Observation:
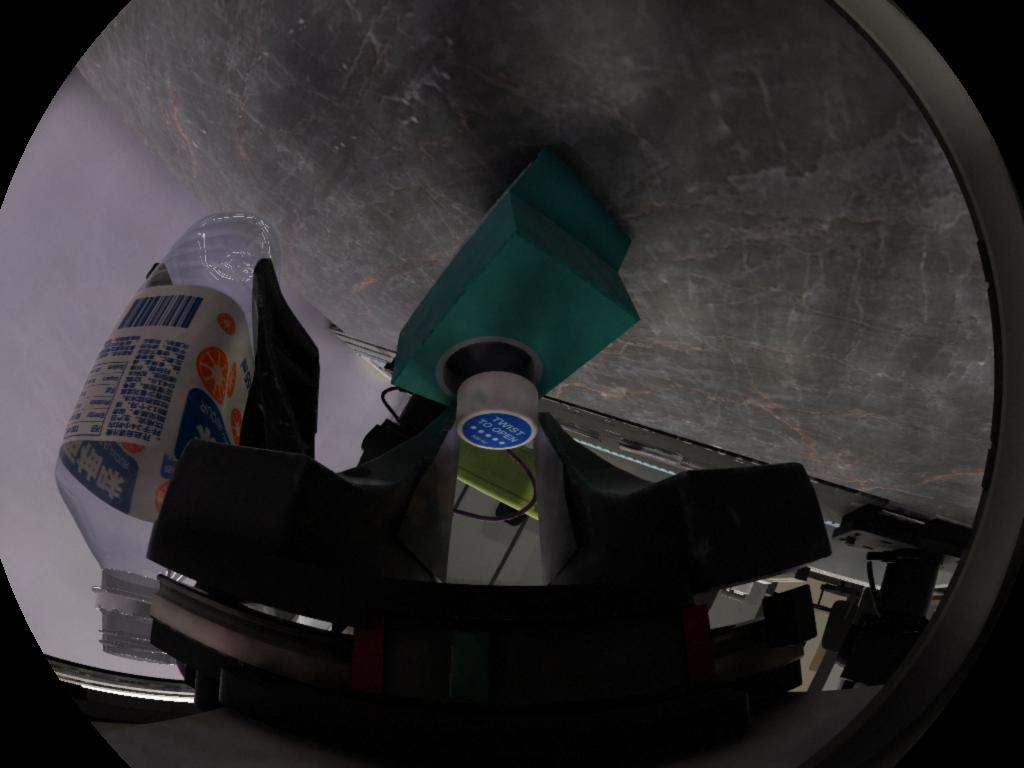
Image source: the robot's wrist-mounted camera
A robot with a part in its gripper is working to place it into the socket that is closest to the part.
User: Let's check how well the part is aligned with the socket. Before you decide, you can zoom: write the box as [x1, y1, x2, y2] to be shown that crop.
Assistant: [360, 280, 580, 500]
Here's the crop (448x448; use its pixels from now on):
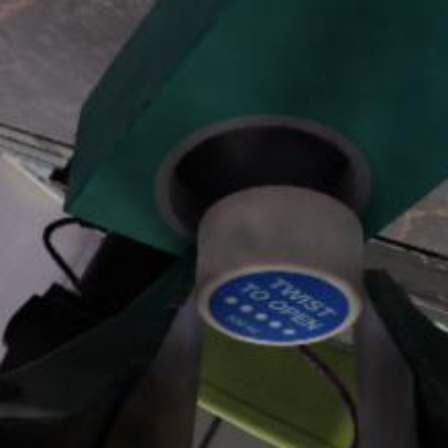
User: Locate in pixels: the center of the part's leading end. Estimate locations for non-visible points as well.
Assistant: (280, 236)
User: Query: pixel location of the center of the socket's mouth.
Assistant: (263, 193)
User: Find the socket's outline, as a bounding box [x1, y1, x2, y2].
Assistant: [167, 125, 357, 250]
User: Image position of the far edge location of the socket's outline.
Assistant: (266, 250)
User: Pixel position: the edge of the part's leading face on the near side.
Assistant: (278, 185)
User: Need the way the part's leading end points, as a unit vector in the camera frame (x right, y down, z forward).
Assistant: [0.00, -0.80, 0.60]
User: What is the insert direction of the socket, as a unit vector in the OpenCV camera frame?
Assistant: [-0.08, -0.77, 0.63]
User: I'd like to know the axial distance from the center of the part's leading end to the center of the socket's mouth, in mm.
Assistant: 1.5
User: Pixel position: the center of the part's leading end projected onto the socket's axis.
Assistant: (263, 200)
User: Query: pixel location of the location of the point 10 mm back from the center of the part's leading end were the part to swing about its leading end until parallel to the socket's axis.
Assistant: (283, 281)
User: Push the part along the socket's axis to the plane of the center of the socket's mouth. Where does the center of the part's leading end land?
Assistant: (280, 230)
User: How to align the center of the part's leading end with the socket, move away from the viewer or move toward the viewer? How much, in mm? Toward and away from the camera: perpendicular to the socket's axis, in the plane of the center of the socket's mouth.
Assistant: 10.9 mm toward
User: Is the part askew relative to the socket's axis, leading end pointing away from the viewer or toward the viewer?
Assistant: toward
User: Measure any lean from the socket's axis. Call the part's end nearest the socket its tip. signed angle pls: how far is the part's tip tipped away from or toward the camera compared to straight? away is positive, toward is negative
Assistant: -2°
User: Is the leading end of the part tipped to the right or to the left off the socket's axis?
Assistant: right
